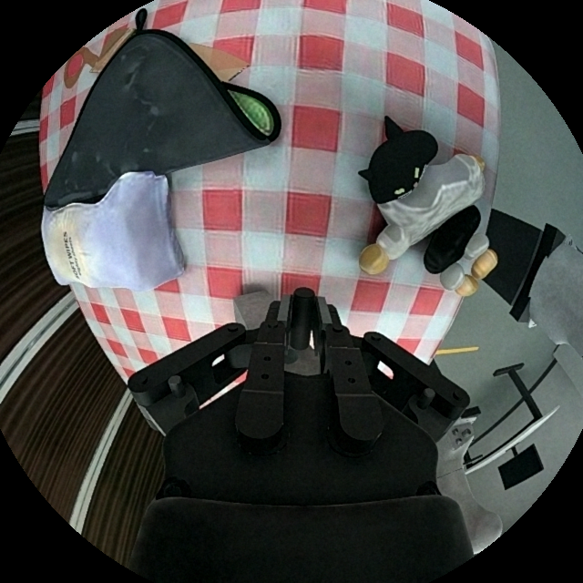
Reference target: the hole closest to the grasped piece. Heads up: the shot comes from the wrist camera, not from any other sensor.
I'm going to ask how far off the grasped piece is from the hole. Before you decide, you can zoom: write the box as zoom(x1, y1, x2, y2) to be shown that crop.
zoom(230, 250, 360, 380)
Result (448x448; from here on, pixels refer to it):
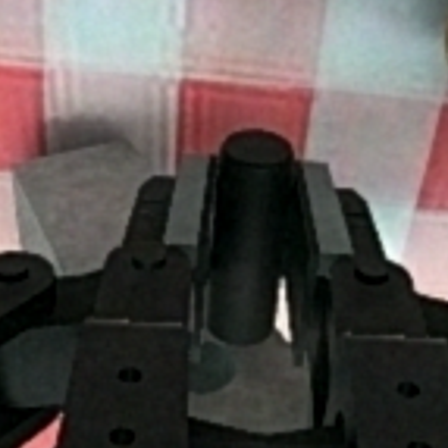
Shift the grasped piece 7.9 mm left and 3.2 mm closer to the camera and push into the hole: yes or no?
Yes. It's already straight, so go ahead.
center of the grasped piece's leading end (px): [240, 321]
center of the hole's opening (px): [199, 365]
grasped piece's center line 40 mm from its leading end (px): [256, 158]
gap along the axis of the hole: 11.2 mm
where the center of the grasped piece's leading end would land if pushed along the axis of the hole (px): [236, 357]
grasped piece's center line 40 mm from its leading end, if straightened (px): [255, 160]
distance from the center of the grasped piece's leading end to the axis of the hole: 8.5 mm
